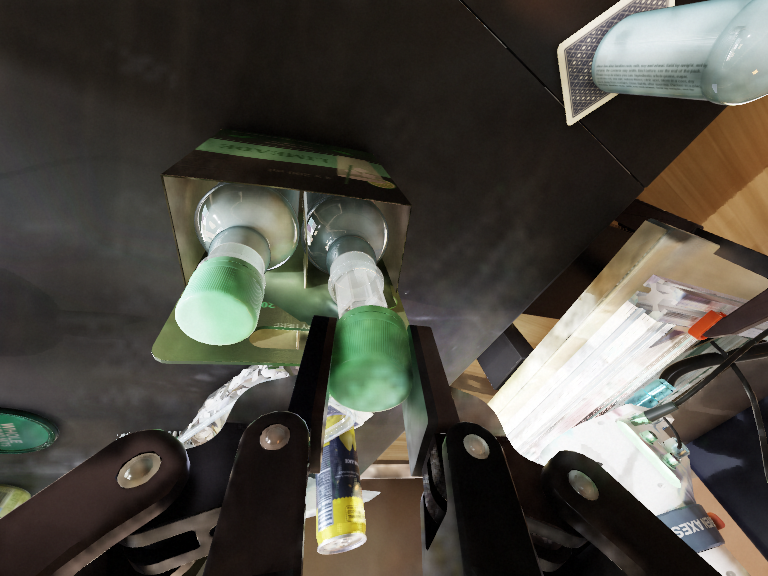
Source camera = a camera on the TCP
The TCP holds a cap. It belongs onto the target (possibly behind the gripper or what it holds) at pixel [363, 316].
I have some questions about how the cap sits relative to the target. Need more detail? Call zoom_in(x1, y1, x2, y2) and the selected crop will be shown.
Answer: zoom_in(240, 240, 450, 450)
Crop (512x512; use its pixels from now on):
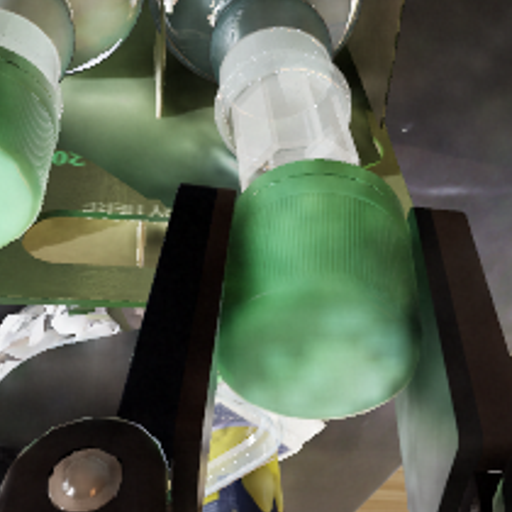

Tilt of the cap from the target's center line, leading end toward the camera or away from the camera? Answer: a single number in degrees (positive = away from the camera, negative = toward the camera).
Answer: 6

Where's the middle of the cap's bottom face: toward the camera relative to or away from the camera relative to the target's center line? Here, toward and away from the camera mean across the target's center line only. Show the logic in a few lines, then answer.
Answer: Leading end at [319, 227], target at [301, 186]
Gap along the axis ≈ 14.4 mm
Pushed straight on, it lands at [303, 162]
Its miss has a component of 21.9 px toward the camera
Scale that way ≈ 4.63 px/mm
Offset = 21.9 / 4.63 = 4.7 mm
Answer: Toward
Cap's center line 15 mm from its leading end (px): [318, 309]
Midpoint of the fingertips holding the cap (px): [316, 250]
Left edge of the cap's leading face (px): [233, 238]
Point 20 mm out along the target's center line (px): [322, 281]
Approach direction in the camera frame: [-0.20, -0.59, 0.78]
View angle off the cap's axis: 42°
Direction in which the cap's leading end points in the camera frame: [-0.03, -0.54, 0.84]
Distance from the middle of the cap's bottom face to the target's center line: 4.9 mm
